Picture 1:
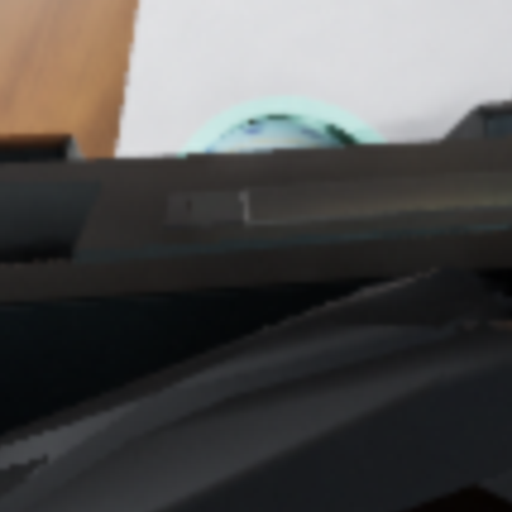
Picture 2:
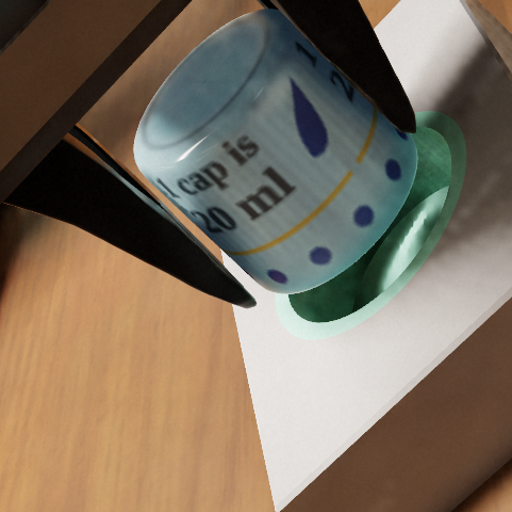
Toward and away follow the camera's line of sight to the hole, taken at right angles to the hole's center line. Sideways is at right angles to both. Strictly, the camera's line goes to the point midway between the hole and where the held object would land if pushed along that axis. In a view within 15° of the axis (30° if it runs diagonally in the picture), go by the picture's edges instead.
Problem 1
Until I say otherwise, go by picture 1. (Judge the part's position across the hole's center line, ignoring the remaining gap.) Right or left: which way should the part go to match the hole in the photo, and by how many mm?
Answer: Right, 2 mm
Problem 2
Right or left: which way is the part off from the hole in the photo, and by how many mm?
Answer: Left, 2 mm
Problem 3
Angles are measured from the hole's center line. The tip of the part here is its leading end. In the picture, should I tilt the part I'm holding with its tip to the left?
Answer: No
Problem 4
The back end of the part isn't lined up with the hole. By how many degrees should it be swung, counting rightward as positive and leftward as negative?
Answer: -6°
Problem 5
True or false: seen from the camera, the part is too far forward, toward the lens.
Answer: True
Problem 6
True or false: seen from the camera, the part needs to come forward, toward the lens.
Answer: False
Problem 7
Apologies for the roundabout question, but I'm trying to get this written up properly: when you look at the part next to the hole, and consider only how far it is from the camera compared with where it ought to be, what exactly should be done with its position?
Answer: Move it farther from the camera
